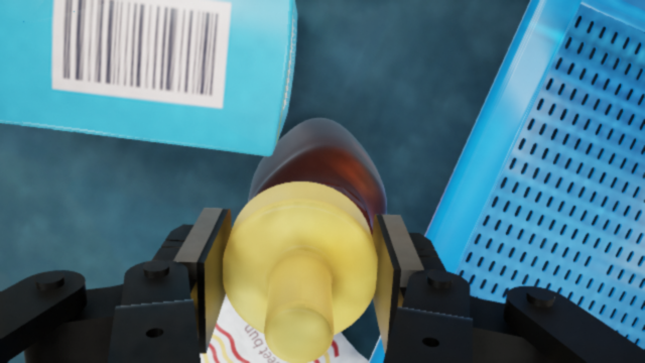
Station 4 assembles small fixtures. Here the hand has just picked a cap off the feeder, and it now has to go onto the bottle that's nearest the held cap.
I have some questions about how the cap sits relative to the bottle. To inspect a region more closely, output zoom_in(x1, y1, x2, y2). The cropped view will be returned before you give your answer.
zoom_in(200, 103, 460, 363)
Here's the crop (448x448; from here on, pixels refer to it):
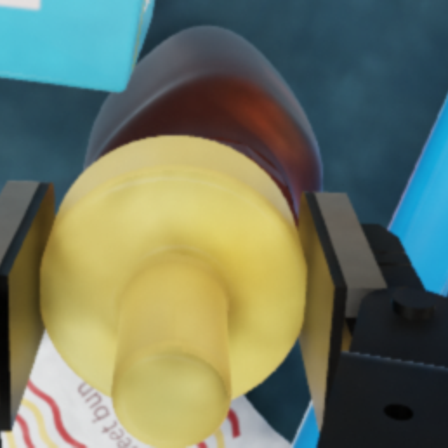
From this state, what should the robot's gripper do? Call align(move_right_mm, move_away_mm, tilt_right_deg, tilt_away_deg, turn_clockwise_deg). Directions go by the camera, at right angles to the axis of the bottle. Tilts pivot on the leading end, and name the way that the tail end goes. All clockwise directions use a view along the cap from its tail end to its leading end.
align(6.2, 4.9, 1, -6, 0)
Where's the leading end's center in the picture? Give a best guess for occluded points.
[174, 252]
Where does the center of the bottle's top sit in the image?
[209, 239]
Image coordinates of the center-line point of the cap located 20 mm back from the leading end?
[173, 308]
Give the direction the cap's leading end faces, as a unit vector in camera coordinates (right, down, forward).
[-0.03, -0.29, 0.96]
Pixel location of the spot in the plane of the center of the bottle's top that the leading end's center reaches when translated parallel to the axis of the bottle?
[174, 216]
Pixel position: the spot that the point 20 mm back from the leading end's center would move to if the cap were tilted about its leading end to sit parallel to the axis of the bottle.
[175, 295]
